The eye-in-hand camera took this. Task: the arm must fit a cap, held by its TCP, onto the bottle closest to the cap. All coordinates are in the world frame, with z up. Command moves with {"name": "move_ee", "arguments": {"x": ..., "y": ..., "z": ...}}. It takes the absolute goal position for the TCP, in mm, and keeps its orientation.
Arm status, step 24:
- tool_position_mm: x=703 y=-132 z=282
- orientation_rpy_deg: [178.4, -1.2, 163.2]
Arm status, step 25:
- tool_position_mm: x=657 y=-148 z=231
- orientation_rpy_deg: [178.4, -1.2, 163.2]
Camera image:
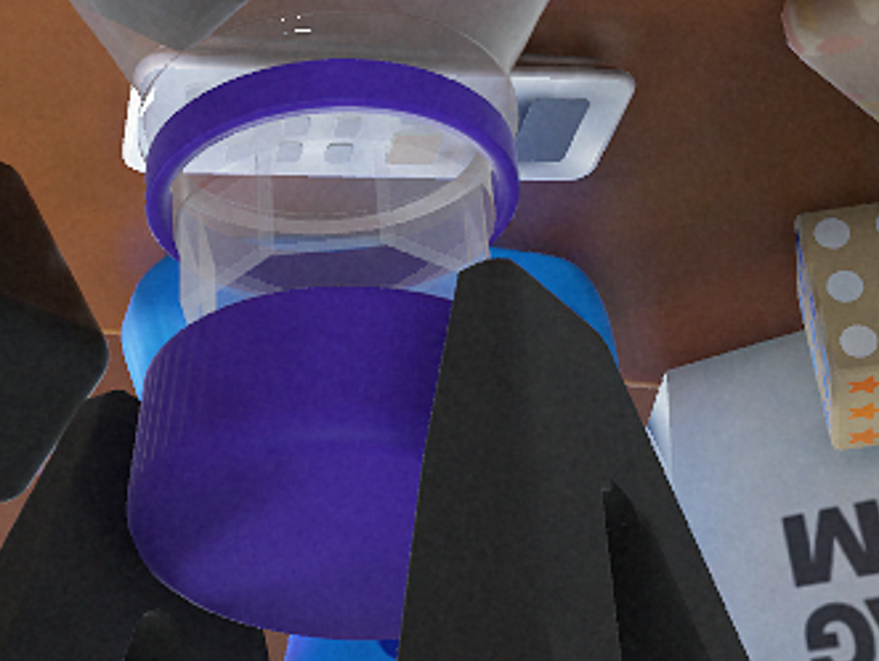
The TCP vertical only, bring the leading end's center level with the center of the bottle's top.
{"name": "move_ee", "arguments": {"x": 657, "y": -148, "z": 222}}
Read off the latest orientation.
[178.4, -1.2, 163.2]
